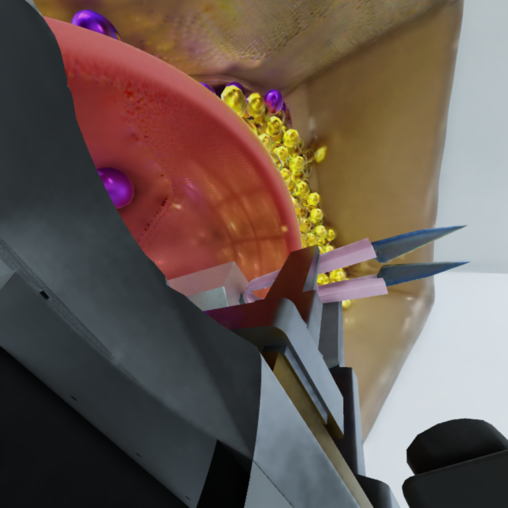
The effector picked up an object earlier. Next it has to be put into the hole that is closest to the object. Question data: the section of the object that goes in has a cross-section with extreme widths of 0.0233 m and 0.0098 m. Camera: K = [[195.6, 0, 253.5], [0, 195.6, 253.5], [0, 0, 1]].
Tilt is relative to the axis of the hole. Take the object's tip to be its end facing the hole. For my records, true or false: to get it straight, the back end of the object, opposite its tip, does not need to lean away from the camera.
False
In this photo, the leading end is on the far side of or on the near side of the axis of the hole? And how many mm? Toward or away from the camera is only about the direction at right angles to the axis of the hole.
Hard to tell from this view: probably between 3.0 mm to the near side and 7.0 mm to the far side. A closer look or another angle would help.
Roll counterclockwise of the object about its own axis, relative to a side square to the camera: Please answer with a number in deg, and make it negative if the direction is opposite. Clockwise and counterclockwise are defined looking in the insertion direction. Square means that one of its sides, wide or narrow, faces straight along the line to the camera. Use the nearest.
32
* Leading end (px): [246, 298]
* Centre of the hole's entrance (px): [246, 311]
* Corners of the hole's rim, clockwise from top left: [241, 291], [253, 321], [251, 332], [238, 301]
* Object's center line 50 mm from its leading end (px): [323, 279]
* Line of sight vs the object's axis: 58 degrees
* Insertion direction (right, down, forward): [-0.95, 0.28, 0.17]
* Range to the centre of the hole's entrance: 13.1 cm
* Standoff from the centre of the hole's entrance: 1.9 mm
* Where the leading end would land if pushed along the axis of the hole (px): [244, 298]
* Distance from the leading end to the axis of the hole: 8.5 mm
